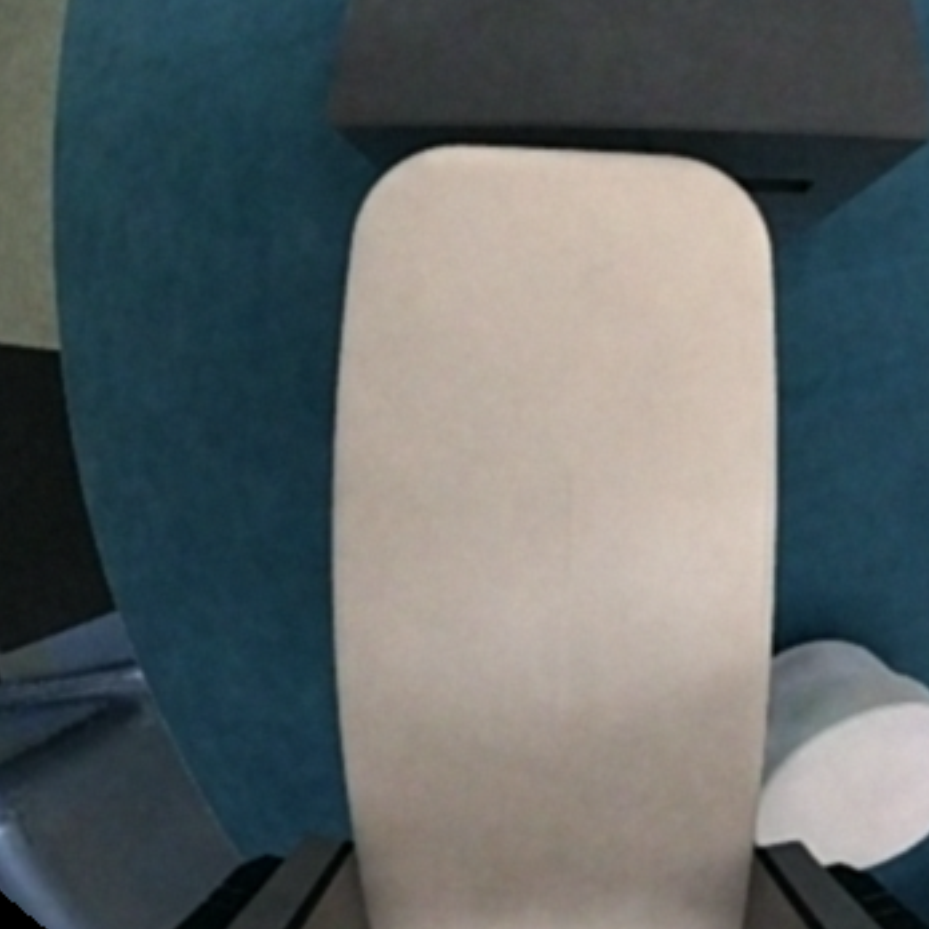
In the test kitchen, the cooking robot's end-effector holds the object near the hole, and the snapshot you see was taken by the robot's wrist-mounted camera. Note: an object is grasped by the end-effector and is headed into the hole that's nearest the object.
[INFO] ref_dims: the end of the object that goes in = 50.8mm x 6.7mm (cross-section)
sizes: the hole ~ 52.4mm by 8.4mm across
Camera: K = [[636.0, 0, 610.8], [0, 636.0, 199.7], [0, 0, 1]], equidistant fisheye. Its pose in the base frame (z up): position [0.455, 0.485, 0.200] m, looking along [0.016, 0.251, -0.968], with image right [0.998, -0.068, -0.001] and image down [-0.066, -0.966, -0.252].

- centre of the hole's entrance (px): (651, 182)
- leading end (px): (566, 155)
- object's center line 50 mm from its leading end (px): (553, 571)
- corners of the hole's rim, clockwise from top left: (480, 171), (819, 179), (804, 193), (490, 186)
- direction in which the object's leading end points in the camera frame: [0.02, -0.95, 0.32]
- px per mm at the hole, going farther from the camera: 1.8
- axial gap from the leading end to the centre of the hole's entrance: 0.26 cm
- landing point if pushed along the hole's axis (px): (567, 135)
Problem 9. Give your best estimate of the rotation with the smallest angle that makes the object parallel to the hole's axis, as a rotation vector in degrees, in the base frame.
[4, 0, 0]
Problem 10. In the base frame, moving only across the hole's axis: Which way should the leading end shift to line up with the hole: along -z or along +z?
-z
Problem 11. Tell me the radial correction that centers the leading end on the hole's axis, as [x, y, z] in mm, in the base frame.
[11.8, -1.0, -20.6]
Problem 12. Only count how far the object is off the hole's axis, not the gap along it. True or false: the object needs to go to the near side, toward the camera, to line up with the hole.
False
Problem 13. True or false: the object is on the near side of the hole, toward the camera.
True
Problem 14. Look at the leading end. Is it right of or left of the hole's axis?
left
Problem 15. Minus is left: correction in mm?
11.9 mm
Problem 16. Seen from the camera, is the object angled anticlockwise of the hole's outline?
No
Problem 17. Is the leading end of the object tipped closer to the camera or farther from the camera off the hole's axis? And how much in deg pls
farther, 4°
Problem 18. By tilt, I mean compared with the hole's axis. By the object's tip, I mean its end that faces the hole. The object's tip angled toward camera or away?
away
